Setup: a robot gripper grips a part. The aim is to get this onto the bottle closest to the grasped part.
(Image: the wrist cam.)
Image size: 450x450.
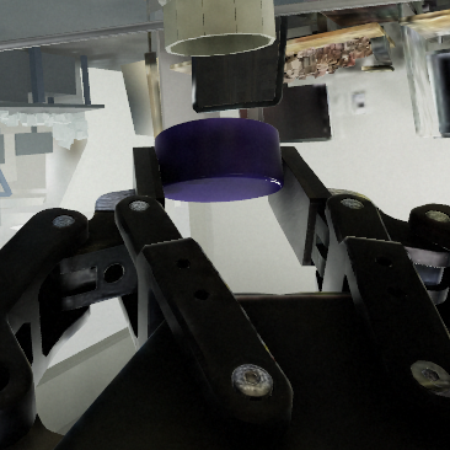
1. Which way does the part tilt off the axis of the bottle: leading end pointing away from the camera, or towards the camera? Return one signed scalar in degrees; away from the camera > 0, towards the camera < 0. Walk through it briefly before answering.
If it were straight, the part would be seen about 89° from end-on
It's seen about 73° from end-on
Its tail end leans 89 - 73 = 16° towards the camera, so its leading end points away from the camera
Answer: +16
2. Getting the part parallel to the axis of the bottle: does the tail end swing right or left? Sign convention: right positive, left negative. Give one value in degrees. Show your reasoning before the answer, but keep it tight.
Leading end at [214, 137]
10 mm back along its center line: [216, 167]
If it were straight, that would be at [216, 168]
The difference has a component of 0.3 px right
At about 3.13 px/mm, that's 0.3 / 3.13 = 0.1 mm
Its tail end leans asin(0.1 / 10) = 1° that way, so its leading end points left
Answer: -1
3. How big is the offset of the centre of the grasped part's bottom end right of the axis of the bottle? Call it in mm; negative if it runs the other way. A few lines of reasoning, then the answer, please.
Leading end at [214, 137], bottle at [219, 46]
Gap along the axis ≈ 30.4 mm
Pushed straight on, it lands at [208, 46]
Its miss has a component of 11.3 px left
Scale that way ≈ 3.05 px/mm
Offset = 11.3 / 3.05 = 3.7 mm
Answer: -3.7
